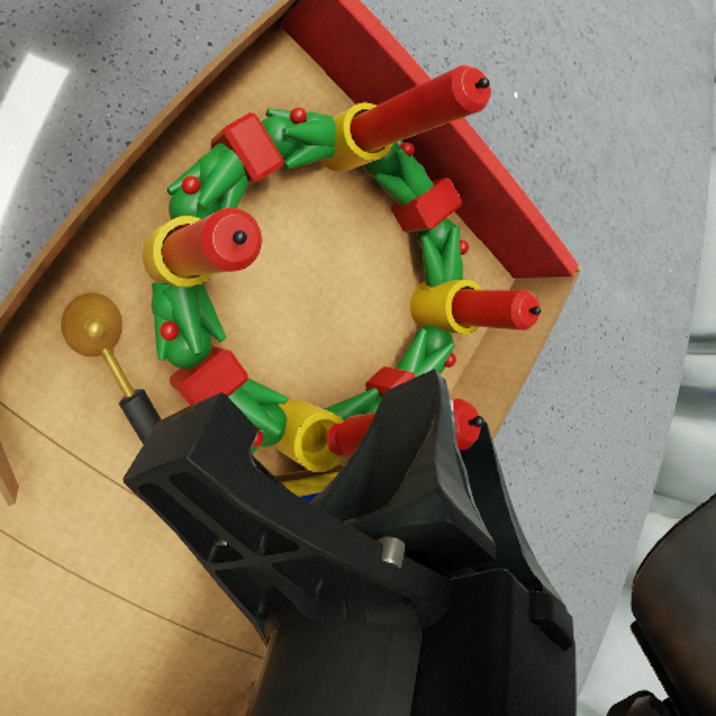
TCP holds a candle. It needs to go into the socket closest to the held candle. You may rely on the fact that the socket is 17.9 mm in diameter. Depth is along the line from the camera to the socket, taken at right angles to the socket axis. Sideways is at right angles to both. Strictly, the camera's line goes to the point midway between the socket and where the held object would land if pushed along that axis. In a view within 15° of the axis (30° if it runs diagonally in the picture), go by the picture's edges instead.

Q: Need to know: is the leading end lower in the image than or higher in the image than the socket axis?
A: higher
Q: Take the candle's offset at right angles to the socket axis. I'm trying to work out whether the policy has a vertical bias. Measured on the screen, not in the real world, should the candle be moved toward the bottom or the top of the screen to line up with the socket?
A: Bottom
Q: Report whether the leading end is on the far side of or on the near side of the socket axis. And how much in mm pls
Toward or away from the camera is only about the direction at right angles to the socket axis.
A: far side, 1.7 mm
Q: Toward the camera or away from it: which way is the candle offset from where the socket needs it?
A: Away
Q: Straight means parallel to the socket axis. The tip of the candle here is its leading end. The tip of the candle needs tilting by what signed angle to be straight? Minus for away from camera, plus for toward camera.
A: -5°
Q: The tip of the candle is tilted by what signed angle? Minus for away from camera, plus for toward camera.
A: +5°
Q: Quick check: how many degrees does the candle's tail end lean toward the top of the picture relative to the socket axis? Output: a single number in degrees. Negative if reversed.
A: 21
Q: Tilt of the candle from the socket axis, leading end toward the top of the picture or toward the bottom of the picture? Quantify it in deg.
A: down, 21°
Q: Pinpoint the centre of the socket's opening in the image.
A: x=323, y=442
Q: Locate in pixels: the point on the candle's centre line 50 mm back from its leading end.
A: x=441, y=426
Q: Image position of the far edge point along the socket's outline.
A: x=341, y=452
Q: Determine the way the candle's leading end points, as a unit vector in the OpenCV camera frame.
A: [-0.72, 0.26, 0.65]
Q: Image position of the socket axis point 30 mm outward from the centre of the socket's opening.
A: x=362, y=463
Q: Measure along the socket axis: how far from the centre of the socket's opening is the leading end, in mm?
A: 5.3 mm
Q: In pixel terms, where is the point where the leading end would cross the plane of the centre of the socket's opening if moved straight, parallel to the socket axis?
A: x=330, y=436
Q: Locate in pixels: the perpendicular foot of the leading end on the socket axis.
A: x=329, y=446
